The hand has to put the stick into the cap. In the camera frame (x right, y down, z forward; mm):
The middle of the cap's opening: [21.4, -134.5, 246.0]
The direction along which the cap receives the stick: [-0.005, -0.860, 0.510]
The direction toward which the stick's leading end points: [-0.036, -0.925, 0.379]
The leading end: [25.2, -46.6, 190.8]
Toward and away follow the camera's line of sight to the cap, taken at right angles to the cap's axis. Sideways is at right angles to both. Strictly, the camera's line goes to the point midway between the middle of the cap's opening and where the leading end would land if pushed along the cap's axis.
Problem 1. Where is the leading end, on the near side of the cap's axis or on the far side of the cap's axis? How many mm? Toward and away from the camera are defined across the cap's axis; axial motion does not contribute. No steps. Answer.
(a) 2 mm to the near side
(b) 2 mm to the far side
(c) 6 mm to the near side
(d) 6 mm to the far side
a
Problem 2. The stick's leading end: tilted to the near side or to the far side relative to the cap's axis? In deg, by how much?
8.5 degrees to the near side
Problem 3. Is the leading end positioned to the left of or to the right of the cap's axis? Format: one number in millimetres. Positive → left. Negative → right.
-4
